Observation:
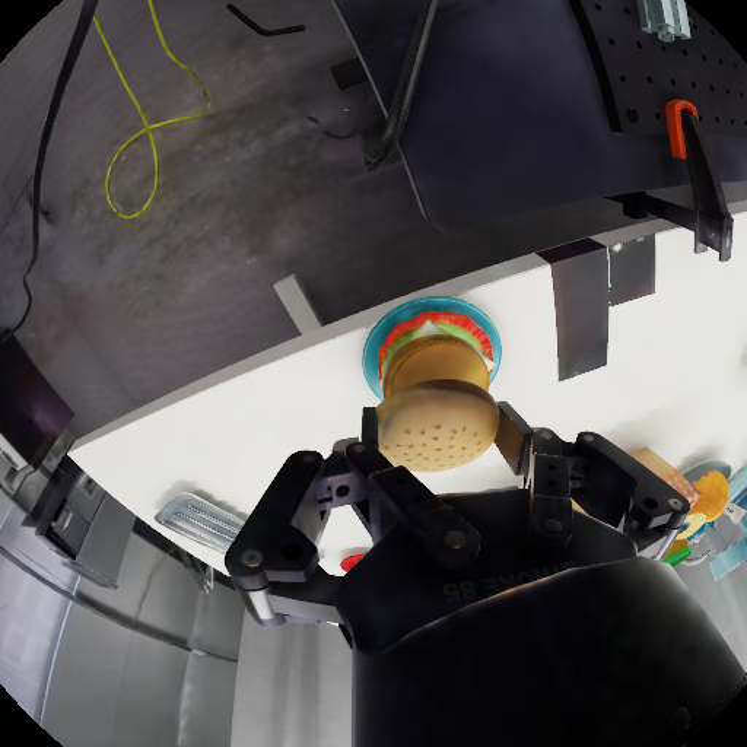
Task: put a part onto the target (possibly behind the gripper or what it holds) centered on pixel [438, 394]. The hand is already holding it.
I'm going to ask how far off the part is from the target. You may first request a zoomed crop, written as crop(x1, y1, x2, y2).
crop(310, 270, 570, 530)
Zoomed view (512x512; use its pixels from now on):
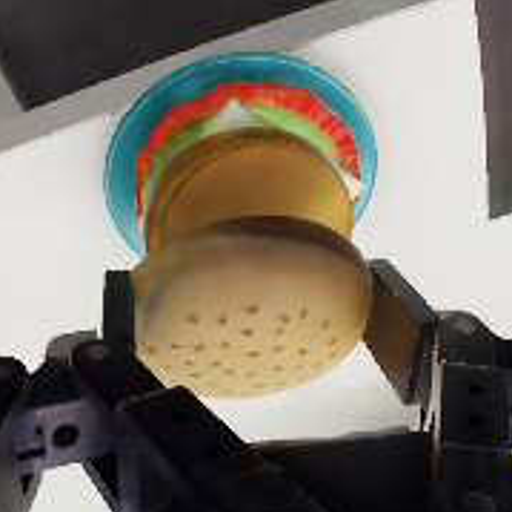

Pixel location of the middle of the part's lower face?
(244, 297)

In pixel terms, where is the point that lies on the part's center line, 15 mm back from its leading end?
(251, 345)

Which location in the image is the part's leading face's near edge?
(224, 216)

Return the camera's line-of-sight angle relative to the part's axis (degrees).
56 degrees

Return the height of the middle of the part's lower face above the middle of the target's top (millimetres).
28 mm

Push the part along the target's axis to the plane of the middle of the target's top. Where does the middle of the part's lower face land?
(231, 232)

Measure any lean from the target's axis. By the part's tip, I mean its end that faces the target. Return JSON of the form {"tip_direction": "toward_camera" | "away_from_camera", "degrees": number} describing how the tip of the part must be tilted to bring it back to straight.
{"tip_direction": "away_from_camera", "degrees": 10}

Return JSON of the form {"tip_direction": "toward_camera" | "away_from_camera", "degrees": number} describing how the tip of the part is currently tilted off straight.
{"tip_direction": "toward_camera", "degrees": 10}

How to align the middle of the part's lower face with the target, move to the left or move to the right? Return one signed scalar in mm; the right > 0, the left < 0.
6

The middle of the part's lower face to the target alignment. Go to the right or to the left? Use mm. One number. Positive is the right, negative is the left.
6

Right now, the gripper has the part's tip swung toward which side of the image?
Right

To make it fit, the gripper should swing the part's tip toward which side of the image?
Left

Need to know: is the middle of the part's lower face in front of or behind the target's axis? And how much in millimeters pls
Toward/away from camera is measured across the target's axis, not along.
In front, 7 mm

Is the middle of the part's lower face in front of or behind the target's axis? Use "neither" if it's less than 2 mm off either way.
In front
